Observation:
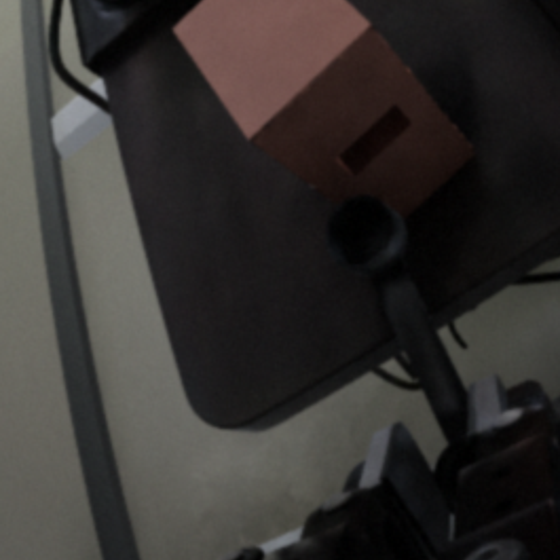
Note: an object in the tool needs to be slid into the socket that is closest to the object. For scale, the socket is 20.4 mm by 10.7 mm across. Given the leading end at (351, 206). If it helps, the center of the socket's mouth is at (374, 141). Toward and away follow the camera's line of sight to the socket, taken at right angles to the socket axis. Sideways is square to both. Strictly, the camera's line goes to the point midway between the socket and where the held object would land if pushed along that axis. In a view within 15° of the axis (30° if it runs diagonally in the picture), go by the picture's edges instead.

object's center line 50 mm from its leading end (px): (436, 381)
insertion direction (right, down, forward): [-0.51, -0.61, 0.60]
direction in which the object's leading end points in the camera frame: [-0.38, -0.75, 0.54]
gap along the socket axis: 8.0 mm
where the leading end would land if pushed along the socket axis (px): (335, 185)
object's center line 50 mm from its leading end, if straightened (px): (467, 354)

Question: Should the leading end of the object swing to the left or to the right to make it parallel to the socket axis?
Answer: left

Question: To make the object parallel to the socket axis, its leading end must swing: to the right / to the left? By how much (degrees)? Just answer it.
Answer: left, 11°

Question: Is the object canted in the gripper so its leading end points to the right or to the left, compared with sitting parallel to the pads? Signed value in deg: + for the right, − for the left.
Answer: -1

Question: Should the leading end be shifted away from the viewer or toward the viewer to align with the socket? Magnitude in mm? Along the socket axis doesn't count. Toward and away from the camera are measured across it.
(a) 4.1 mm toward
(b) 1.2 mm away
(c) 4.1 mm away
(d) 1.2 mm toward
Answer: a

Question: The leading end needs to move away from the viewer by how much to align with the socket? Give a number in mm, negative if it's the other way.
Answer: -4.1

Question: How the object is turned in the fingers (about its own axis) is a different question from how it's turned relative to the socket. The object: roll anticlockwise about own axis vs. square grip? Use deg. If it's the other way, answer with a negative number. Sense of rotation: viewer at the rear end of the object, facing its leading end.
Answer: 9

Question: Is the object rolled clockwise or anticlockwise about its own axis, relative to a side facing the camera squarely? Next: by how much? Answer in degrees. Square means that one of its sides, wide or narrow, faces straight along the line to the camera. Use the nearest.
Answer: anticlockwise, 17°

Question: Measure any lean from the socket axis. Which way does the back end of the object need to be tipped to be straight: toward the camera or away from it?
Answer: The back end needs to be tipped toward the camera.

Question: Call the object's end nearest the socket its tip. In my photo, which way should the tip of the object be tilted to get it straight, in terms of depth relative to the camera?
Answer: Away from the camera
